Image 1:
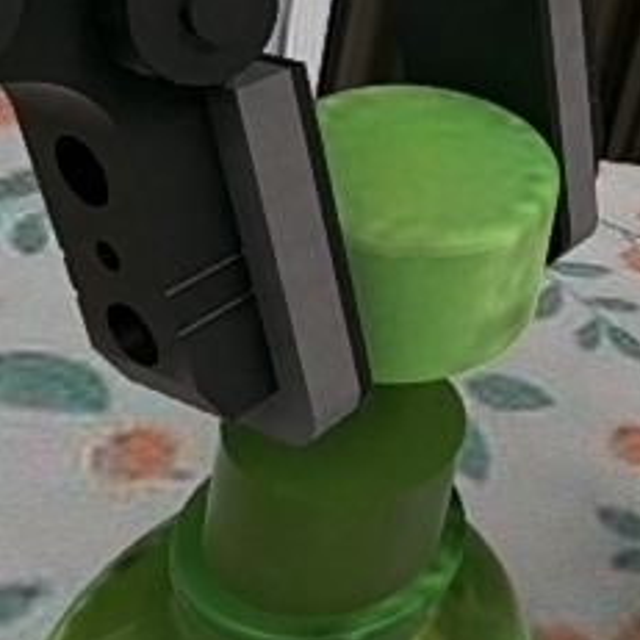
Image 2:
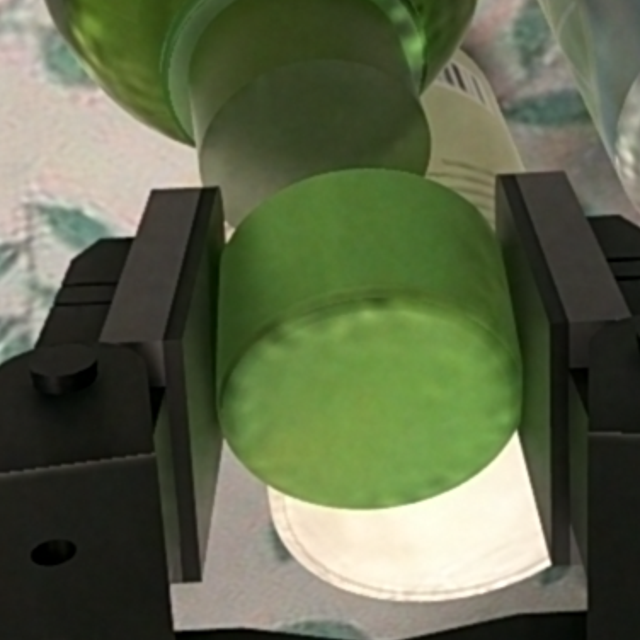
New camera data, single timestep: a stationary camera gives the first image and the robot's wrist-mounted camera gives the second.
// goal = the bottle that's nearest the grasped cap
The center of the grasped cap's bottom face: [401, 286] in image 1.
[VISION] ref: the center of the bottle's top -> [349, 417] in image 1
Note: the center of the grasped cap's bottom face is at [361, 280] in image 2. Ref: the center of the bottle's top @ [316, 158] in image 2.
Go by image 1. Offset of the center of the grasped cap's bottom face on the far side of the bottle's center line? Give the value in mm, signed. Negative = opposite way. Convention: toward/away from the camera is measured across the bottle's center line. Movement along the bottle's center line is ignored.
0.4
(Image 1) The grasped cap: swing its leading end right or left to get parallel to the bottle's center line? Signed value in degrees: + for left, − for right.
3
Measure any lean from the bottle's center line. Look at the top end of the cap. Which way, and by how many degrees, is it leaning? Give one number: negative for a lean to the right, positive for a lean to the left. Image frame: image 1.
+3°
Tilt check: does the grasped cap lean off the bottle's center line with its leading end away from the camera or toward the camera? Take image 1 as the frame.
Away
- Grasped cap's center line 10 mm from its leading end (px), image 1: [411, 215]
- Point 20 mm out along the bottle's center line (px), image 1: [377, 279]
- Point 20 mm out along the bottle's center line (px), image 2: [342, 276]
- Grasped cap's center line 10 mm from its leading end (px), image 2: [367, 351]
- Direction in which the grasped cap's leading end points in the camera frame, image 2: [-0.07, -0.55, 0.83]
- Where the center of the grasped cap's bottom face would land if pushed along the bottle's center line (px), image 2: [334, 168]
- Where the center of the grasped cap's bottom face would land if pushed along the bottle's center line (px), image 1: [373, 416]
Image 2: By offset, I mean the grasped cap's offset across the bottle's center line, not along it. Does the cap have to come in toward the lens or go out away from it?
in
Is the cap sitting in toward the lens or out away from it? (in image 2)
out
